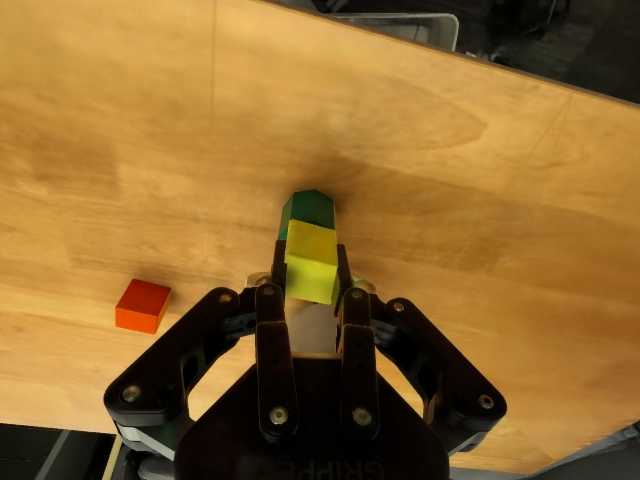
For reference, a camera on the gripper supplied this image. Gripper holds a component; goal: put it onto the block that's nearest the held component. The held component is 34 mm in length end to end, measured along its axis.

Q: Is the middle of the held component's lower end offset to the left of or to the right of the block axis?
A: Right
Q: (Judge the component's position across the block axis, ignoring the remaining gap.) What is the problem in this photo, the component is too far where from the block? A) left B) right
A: B
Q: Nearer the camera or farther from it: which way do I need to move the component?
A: Farther from it.
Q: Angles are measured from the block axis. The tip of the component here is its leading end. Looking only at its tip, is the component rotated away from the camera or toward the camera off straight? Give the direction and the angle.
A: Away from the camera, 4°
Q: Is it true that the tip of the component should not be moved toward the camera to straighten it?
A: No
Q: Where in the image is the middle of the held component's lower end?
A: (310, 243)
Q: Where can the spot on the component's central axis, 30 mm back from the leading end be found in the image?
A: (310, 276)
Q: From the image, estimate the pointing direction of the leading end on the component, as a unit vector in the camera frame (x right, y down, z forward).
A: [-0.01, -0.59, 0.81]
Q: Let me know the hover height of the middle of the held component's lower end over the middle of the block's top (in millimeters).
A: 8.8 mm
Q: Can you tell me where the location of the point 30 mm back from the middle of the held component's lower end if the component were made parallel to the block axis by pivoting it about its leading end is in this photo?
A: (309, 279)
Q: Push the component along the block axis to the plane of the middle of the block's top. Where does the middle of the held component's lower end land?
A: (311, 234)
